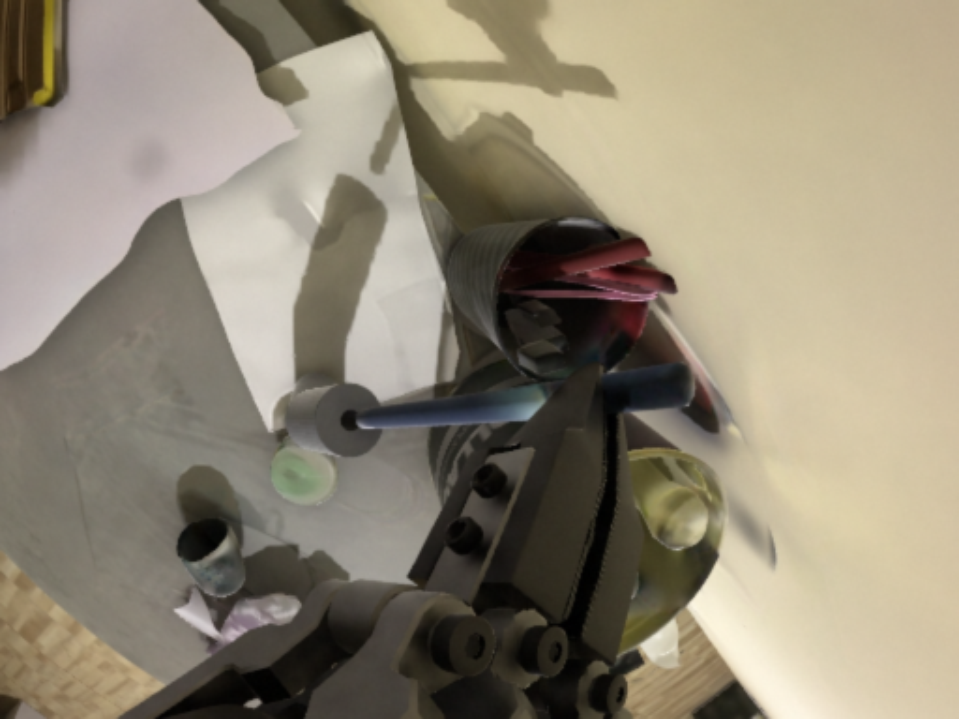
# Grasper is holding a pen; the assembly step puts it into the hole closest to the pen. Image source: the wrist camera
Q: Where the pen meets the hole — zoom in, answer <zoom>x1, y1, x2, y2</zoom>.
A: <zoom>280, 300, 470, 490</zoom>
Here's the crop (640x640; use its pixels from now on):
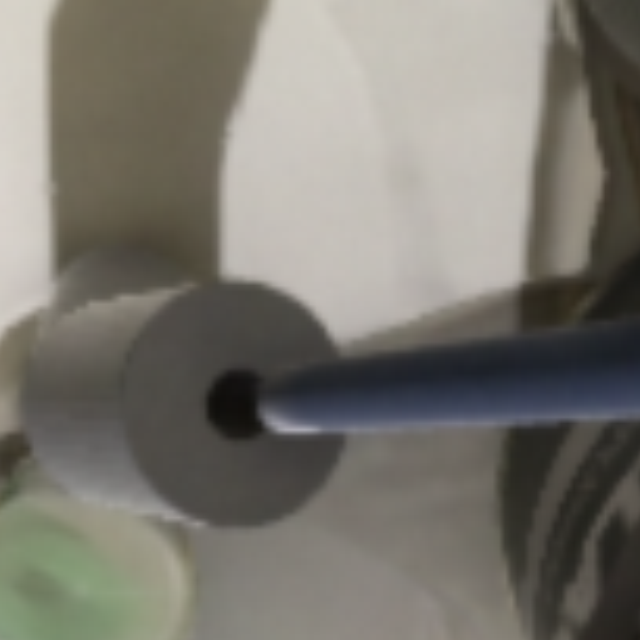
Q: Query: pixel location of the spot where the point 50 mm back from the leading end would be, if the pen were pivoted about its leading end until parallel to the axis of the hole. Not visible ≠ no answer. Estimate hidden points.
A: [487, 398]
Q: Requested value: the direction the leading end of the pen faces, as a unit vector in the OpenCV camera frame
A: [-0.62, 0.14, 0.77]
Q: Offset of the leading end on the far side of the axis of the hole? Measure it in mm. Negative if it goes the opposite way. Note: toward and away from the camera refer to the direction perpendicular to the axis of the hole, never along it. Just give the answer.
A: 2
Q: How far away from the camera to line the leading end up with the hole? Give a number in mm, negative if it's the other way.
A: -2
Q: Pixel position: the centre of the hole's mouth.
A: [239, 404]
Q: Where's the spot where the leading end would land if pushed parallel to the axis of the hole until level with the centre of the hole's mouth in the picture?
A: [253, 399]
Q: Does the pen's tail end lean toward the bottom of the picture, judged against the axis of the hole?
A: no
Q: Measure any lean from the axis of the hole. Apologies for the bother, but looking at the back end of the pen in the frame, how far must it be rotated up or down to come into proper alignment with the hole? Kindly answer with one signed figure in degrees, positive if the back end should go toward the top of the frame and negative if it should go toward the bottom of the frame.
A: -2.0°
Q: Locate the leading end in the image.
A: [284, 399]
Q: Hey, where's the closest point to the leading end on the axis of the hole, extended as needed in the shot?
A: [270, 405]
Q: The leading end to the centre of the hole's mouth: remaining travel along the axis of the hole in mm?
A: 10 mm
